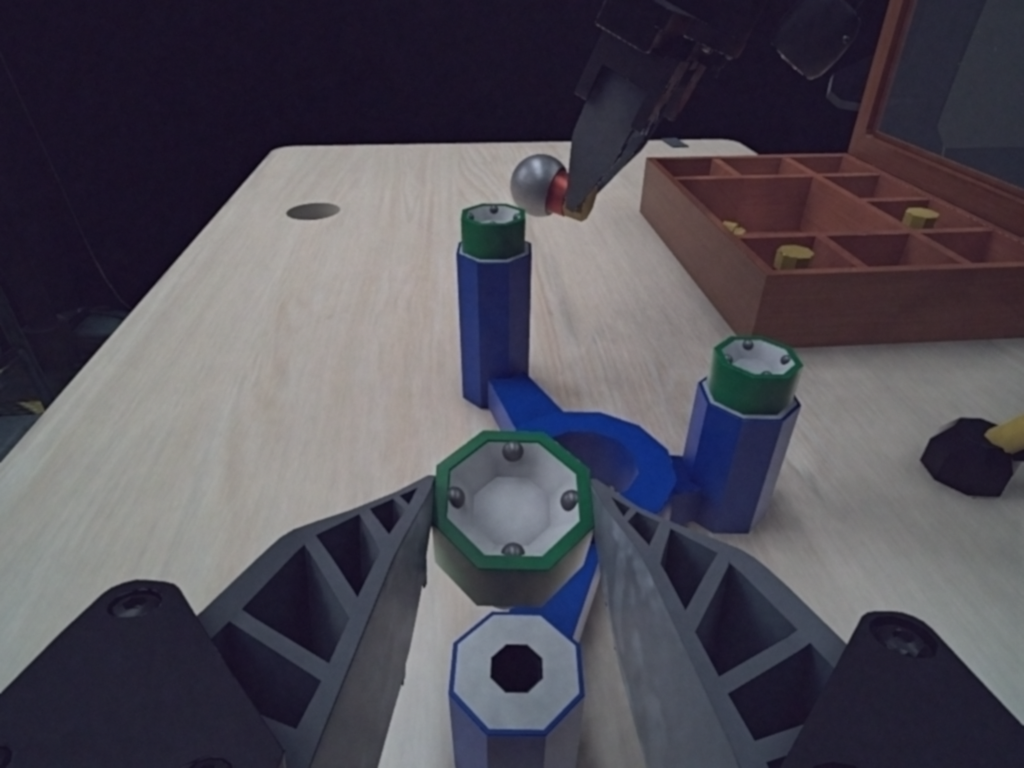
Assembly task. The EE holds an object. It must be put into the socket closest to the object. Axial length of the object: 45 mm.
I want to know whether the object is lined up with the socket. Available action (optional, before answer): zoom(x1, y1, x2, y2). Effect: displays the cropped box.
zoom(360, 388, 740, 768)
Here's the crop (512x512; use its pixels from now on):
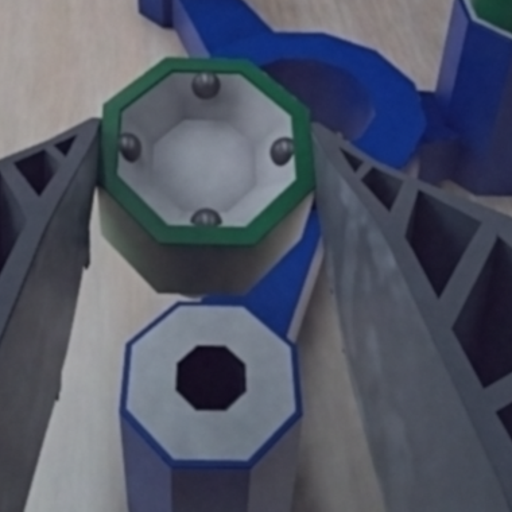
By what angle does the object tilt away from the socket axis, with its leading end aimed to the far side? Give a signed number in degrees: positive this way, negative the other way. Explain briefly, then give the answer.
Leading end at (193, 272)
30 mm back along its center line: (201, 193)
If it were straight, that would be at (193, 152)
The difference has a component of 36.5 px to the near side
At about 4.68 px/mm, that's 36.5 / 4.68 = 7.8 mm
Its upper end leans asin(7.8 / 30) = 15° that way, so its leading end points to the far side
So: 15
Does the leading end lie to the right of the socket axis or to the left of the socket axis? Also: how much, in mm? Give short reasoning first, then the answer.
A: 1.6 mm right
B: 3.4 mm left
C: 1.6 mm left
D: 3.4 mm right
Leading end at (193, 272), socket at (210, 377)
Gap along the axis ≈ 33.1 mm
Pushed straight in, it lands at (193, 378)
Its miss has a component of 16.9 px left
Scale that way ≈ 4.95 px/mm
Offset = 16.9 / 4.95 = 3.4 mm
So: B
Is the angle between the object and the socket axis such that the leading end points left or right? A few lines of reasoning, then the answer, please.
Leading end at (193, 272)
30 mm back along its center line: (201, 193)
If it were straight, that would be at (193, 152)
The difference has a component of 8.8 px right
At about 6.37 px/mm, that's 8.8 / 6.37 = 1.4 mm
Its upper end leans asin(1.4 / 30) = 3° that way, so its leading end points left
So: Left
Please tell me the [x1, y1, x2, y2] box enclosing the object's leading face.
[164, 245, 222, 301]
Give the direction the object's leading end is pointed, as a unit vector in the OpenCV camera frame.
[-0.05, 0.65, 0.76]
